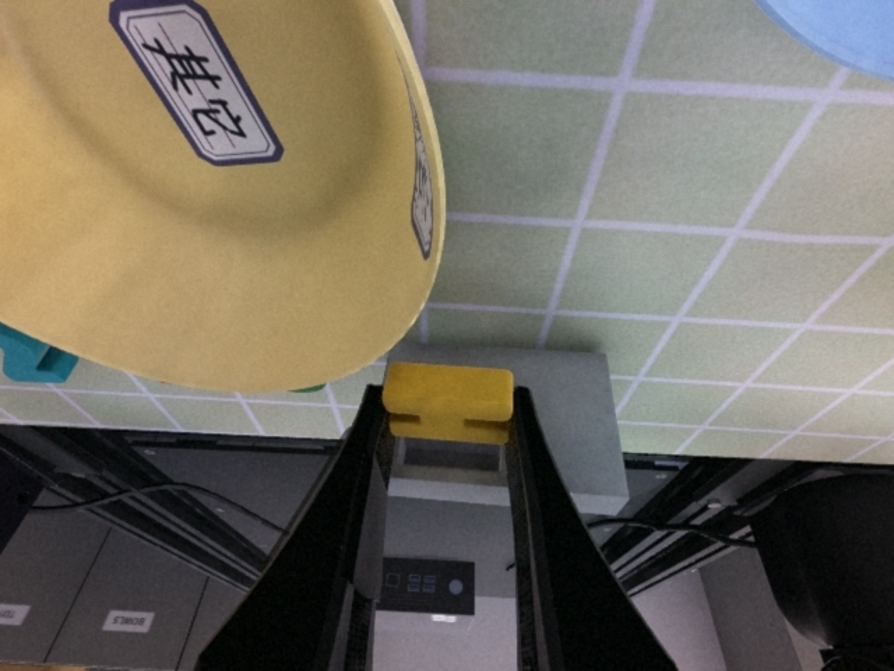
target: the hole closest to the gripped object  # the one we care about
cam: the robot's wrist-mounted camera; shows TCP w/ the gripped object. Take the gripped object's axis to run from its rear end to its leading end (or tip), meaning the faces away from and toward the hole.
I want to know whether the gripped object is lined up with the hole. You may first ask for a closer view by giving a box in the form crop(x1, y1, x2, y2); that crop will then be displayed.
crop(370, 340, 560, 530)
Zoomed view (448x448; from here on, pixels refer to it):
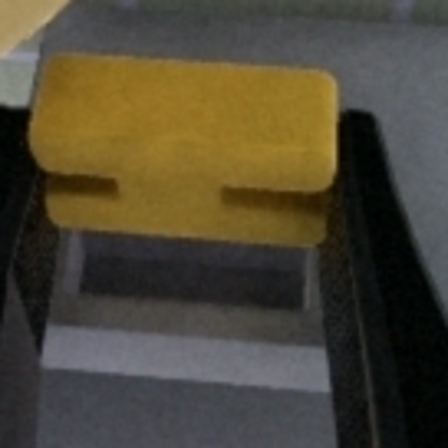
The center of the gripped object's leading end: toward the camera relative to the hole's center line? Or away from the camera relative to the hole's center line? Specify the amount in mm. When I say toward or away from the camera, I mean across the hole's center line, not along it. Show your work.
Leading end at x=188, y=199, hole at x=188, y=262
Gap along the axis ≈ 22.3 mm
Pushed straight in, it lands at x=192, y=273
Its miss has a component of 12.2 px toward the camera
Scale that way ≈ 6.6 px/mm
Offset = 12.2 / 6.6 = 1.8 mm
Answer: Toward, 1.8 mm
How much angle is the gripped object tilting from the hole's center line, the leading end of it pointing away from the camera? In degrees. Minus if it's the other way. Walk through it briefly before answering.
Leading end at x=188, y=199
20 mm back along its center line: x=183, y=111
If it were straight, that would be at x=184, y=114
The difference has a component of 2.9 px away from the camera
At about 7.65 px/mm, that's 2.9 / 7.65 = 0.4 mm
Its rear end leans asin(0.4 / 20) = 1° that way, so its leading end points toward the camera
Answer: -1
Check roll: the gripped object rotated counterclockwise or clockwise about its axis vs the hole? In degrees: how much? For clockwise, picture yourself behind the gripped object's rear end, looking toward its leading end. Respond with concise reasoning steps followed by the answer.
Across its leading end, its midline runs from x=59, y=189 to x=321, y=210
Matched to the hole, that would run from x=58, y=190 to x=321, y=209
So it's rolled about 1° clockwise
Answer: Clockwise, 1 deg
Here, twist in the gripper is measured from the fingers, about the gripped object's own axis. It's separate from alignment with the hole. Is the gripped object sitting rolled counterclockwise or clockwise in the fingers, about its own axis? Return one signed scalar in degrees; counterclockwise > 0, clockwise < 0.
-4
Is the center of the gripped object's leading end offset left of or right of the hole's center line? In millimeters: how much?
Right, 0.5 mm
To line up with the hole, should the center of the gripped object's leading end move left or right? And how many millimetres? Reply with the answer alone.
Left, 0.5 mm
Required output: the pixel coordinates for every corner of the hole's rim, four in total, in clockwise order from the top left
x=75, y=214, x=311, y=232, x=309, y=312, x=61, y=292
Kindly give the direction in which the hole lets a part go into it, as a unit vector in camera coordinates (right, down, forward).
[0.03, 0.63, 0.78]
